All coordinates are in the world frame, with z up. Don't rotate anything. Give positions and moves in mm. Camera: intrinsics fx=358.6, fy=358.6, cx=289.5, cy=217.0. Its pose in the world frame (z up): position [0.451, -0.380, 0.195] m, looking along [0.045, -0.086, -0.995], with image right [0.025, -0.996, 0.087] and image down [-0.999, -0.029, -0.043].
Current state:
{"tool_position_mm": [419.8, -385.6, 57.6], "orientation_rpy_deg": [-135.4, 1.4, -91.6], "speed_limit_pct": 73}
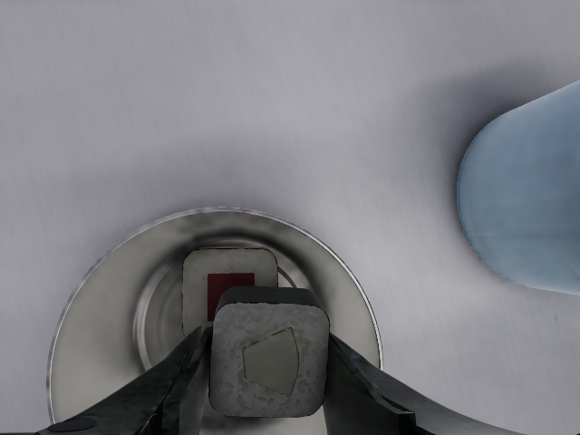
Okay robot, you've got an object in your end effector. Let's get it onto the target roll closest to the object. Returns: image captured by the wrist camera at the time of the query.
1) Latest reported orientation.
[-135.4, 1.4, -91.6]

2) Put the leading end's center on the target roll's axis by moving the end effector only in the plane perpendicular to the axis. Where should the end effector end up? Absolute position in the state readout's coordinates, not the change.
[433.3, -369.0, 57.6]

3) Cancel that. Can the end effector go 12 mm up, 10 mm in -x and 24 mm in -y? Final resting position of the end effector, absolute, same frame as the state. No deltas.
[409.8, -409.6, 69.6]
